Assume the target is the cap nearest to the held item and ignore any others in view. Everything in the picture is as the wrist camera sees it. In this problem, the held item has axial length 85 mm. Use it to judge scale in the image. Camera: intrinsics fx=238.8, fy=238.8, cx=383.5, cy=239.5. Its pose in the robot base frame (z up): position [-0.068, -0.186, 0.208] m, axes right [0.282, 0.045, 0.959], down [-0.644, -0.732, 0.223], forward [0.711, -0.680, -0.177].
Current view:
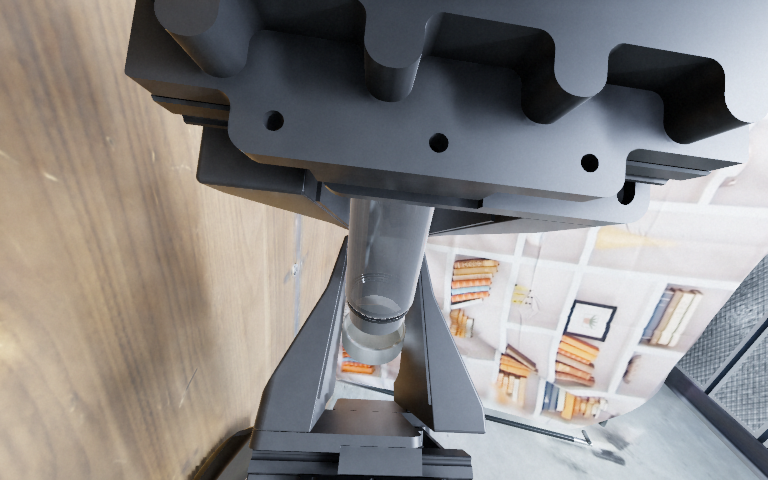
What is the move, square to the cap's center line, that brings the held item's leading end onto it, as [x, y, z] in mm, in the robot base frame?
[-1.8, 0.6, 0.2]

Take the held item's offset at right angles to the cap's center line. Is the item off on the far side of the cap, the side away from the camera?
Yes

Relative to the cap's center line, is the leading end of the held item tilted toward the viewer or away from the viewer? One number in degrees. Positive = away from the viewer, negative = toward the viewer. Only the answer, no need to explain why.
3.0

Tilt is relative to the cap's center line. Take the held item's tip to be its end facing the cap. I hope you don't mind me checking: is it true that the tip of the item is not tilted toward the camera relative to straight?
Yes

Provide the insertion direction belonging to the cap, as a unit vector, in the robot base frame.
[-0.33, -0.95, 0.01]
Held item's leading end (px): (376, 313)
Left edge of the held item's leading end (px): (349, 309)
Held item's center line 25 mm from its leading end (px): (381, 277)
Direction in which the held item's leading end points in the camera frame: [-0.12, 0.88, 0.46]
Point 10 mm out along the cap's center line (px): (376, 310)
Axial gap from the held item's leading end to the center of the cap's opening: 6 mm
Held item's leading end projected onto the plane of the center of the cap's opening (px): (375, 321)
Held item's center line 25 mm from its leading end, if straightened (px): (381, 275)
